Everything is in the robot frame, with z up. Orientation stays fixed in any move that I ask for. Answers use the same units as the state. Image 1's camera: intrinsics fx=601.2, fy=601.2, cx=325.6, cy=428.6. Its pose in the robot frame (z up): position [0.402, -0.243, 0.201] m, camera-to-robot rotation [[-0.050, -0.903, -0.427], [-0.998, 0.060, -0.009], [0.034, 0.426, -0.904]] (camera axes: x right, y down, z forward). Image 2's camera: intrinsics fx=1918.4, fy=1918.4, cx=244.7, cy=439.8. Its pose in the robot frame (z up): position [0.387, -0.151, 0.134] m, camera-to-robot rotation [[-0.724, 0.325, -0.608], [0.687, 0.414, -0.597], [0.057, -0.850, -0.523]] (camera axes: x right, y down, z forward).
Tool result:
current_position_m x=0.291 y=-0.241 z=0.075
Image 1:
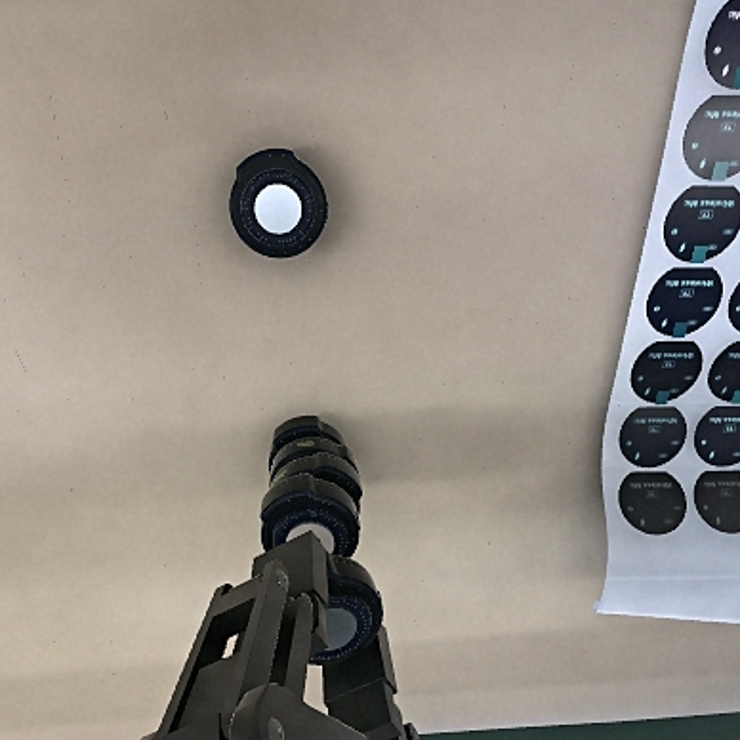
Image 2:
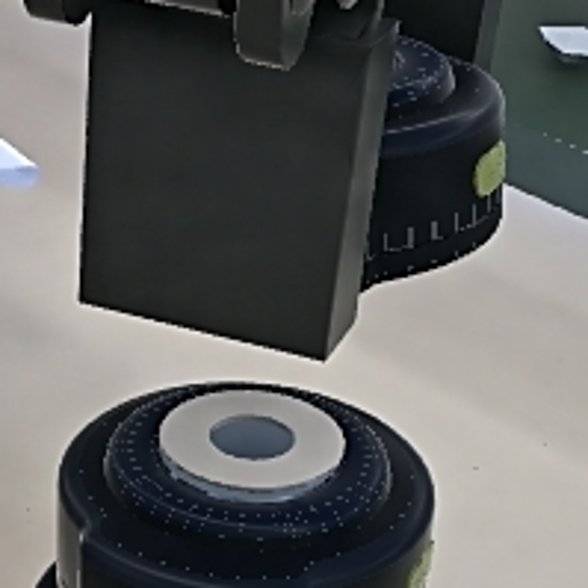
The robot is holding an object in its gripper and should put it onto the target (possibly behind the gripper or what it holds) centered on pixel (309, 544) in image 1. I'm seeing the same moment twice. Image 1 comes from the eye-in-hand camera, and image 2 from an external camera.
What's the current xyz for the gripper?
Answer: x=0.291 y=-0.241 z=0.075
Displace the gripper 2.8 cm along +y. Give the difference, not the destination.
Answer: x=0.000 y=0.028 z=0.000
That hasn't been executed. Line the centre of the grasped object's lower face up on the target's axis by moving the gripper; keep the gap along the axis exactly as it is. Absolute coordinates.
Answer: x=0.297 y=-0.239 z=0.075
